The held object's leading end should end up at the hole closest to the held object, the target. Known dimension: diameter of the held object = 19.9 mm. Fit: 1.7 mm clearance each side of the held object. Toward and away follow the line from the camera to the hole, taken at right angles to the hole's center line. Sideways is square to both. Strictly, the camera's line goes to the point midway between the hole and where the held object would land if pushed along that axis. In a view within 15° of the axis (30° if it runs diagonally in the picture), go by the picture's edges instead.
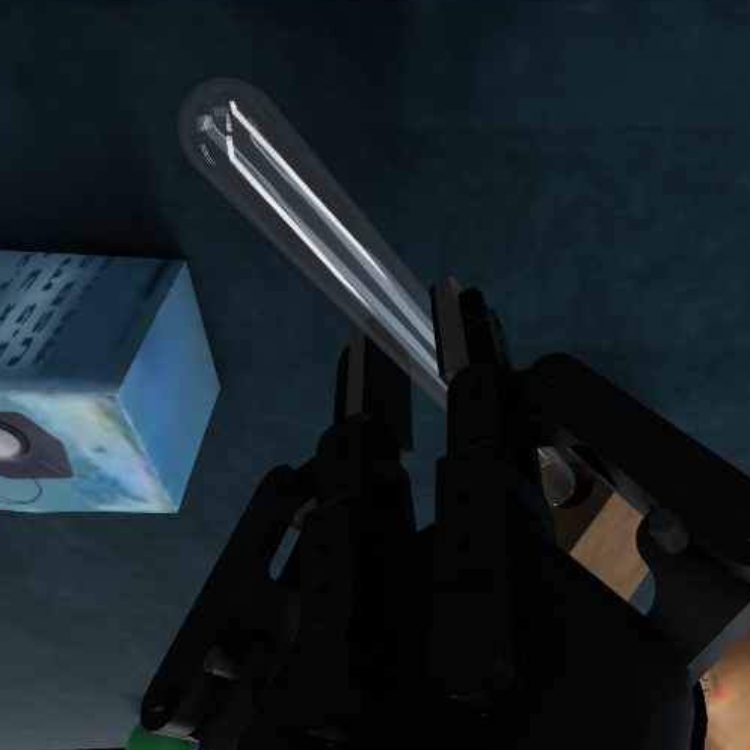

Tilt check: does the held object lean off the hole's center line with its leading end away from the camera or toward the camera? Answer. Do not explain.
away

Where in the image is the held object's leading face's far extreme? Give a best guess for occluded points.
(539, 468)

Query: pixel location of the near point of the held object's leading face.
(566, 500)

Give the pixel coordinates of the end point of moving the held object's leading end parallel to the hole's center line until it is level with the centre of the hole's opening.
(566, 499)

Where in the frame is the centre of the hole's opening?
(569, 484)

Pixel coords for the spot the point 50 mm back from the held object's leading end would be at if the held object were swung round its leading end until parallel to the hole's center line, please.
(496, 419)

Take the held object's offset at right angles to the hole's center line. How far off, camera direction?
5.1 mm too close to the camera.

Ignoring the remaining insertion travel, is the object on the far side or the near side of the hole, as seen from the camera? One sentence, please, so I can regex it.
It is on the near side.

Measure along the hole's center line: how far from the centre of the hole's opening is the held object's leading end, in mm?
14.2 mm

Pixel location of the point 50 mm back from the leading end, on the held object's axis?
(508, 435)

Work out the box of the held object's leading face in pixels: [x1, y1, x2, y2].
[531, 462, 575, 506]

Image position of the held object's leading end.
(552, 484)
